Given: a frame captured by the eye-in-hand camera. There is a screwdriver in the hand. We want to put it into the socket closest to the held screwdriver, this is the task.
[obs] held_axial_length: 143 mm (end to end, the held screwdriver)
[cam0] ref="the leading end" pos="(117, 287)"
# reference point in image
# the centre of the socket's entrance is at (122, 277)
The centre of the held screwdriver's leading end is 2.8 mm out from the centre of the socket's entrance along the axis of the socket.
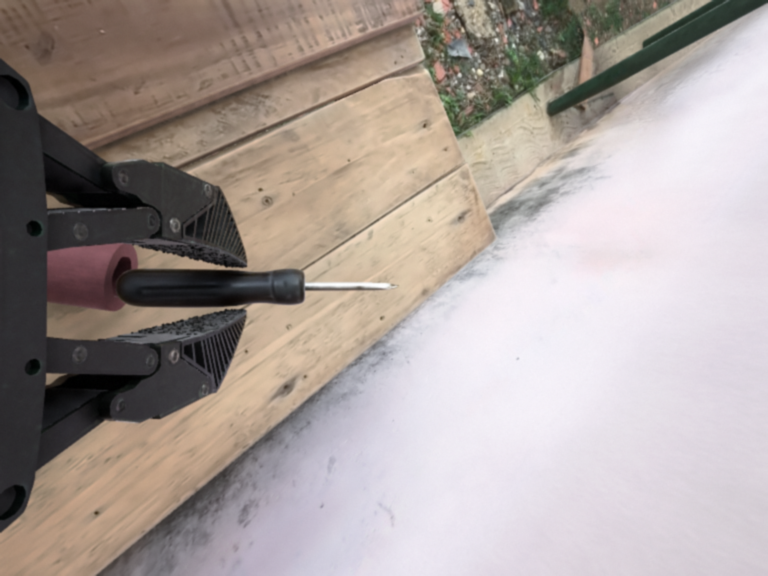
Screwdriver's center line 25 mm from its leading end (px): (172, 287)
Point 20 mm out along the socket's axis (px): (164, 283)
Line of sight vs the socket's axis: 68°
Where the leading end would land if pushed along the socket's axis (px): (111, 286)
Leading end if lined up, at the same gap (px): (128, 278)

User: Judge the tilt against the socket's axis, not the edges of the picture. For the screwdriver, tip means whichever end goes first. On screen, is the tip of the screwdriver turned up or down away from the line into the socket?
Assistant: down

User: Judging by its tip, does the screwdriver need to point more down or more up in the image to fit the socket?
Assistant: up

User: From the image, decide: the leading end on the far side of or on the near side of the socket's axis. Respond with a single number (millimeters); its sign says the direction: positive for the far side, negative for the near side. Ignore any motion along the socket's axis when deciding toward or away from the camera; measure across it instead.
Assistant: -9.5

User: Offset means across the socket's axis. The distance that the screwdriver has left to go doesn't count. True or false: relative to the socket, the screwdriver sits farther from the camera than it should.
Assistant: False
